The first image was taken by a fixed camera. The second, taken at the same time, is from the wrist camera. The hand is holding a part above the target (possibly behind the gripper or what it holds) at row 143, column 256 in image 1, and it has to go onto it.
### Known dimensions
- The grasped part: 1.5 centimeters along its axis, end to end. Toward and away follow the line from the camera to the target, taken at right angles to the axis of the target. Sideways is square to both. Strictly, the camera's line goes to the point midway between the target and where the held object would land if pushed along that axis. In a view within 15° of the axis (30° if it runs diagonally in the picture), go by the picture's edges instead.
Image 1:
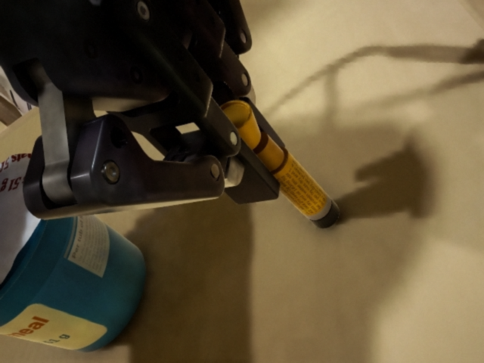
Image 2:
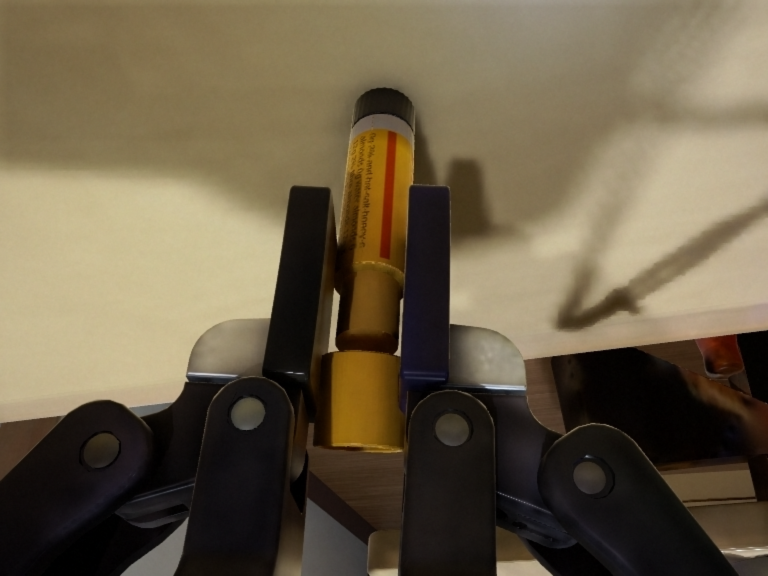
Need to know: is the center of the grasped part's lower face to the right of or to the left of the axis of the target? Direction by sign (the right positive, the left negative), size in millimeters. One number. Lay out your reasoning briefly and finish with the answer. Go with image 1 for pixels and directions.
Leading end at (242, 139), target at (256, 143)
Gap along the axis ≈ 4.9 mm
Pushed straight on, it lands at (249, 145)
Its miss has a component of 6.7 px to the left
Scale that way ≈ 2.45 px/mm
Offset = 6.7 / 2.45 = 2.7 mm
So: -2.7

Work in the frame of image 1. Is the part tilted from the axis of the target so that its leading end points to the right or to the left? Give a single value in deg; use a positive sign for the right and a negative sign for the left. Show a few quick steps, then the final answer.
Leading end at (242, 139)
10 mm back along its center line: (236, 123)
If it were straight, that would be at (228, 124)
The difference has a component of 6.2 px to the right
At about 2.57 px/mm, that's 6.2 / 2.57 = 2.4 mm
Its back end leans asin(2.4 / 10) = 14° that way, so its leading end points to the left
So: -14

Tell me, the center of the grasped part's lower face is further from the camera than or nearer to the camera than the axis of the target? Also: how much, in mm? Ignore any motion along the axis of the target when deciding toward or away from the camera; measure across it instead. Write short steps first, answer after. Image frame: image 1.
Image 1: leading end at (242, 139), target at (256, 143)
Image 2: leading end at (363, 358), target at (366, 344)
Let g be the gap along the axis, d the offset away from image 1's camera, and s the offset to the right in image 1
s ≈ -2.7 mm
In image 1 it looks 5.1 mm out along the axis: 0.77 g + 0.64 d + 0.01 s = 5.1
In image 2 it looks 2.4 mm out along the axis: 0.86 g - 0.36 d + 0.36 s = 2.4
Solving: g = 4.8 mm, d = 2.2 mm
So: Further, 2.2 mm

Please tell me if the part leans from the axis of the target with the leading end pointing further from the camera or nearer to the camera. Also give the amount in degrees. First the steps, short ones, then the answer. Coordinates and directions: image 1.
Leading end at (242, 139)
10 mm back along its center line: (236, 123)
If it were straight, that would be at (228, 124)
The difference has a component of 3.2 px nearer to the camera
At about 1.53 px/mm, that's 3.2 / 1.53 = 2.1 mm
Its back end leans asin(2.1 / 10) = 12° that way, so its leading end points further from the camera
So: Further, 12°
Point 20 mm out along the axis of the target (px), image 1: (228, 114)
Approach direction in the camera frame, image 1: [0.55, 0.50, 0.67]
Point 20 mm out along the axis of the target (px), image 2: (359, 449)
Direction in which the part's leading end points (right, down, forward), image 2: [0.04, -0.96, 0.29]
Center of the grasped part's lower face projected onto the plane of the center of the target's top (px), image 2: (365, 334)
